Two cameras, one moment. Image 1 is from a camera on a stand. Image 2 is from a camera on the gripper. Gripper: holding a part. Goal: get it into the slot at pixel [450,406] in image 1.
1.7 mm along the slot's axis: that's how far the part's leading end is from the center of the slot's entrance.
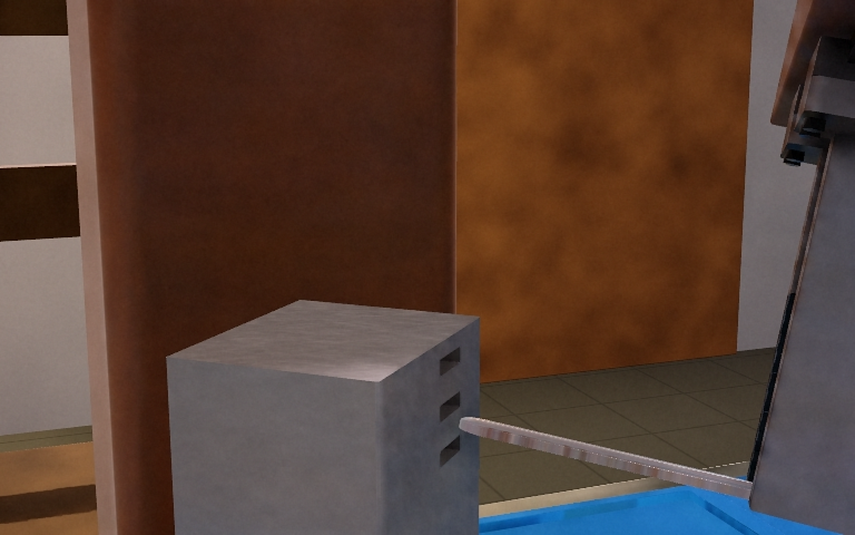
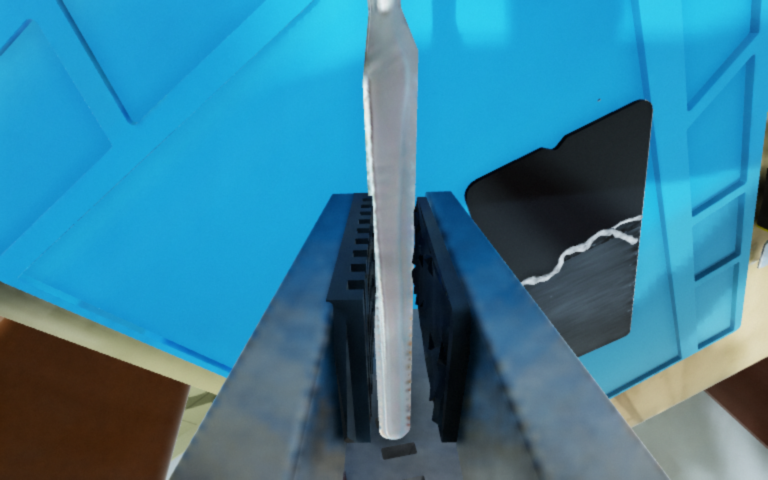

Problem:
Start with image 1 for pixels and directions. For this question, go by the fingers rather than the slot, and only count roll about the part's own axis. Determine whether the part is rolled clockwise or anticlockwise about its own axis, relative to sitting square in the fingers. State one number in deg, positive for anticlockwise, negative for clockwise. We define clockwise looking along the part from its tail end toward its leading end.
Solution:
2
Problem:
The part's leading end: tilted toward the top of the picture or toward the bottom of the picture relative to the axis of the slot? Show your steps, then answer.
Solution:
Leading end at [460, 422]
50 mm back along its center line: [702, 479]
If it were straight, that would be at [703, 453]
The difference has a component of 26.1 px toward the bottom of the picture
At about 5.18 px/mm, that's 26.1 / 5.18 = 5.0 mm
Its tail end leans asin(5.0 / 50) = 6° that way, so its leading end points toward the top of the picture
Answer: Up
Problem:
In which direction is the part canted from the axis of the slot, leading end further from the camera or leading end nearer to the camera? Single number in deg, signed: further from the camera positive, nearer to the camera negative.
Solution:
-9
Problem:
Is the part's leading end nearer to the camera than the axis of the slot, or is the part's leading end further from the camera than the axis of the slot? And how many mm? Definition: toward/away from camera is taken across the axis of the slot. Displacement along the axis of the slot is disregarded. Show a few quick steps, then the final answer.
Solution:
Image 1: leading end at [460, 422], slot at [450, 406]
Image 2: leading end at [393, 437], slot at [399, 450]
Let g be the gap along the axis, d the offset away from image 1's camera, and s the offset downward in image 1
s ≈ 2.9 mm
In image 1 it looks 2.4 mm out along the axis: 0.94 g + 0.35 d = 2.4
In image 2 it looks -3.0 mm across the axis (right is positive): -0.97 d - 0.25 s = -3.0
Solving: g = 1.7 mm, d = 2.3 mm
Answer: 2.3 mm further
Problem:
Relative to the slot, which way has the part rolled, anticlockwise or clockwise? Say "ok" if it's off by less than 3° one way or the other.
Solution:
Clockwise
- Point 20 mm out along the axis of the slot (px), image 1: [543, 418]
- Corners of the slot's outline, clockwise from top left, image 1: [440, 406], [460, 390], [460, 406], [440, 422]
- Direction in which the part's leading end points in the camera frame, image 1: [-0.95, -0.19, 0.23]
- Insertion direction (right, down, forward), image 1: [-0.92, -0.07, 0.38]
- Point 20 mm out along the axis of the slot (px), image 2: [409, 417]
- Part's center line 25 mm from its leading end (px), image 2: [392, 383]
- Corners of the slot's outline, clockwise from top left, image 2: [380, 448], [414, 442], [417, 453], [383, 460]
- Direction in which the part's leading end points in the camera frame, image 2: [0.02, 0.90, 0.44]
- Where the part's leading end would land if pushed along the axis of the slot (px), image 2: [392, 439]
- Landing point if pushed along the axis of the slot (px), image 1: [452, 421]
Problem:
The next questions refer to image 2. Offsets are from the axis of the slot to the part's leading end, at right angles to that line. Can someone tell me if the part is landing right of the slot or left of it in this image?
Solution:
It's landing left of it.
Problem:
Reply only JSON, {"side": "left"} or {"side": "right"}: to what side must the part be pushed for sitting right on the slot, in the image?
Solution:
{"side": "right"}
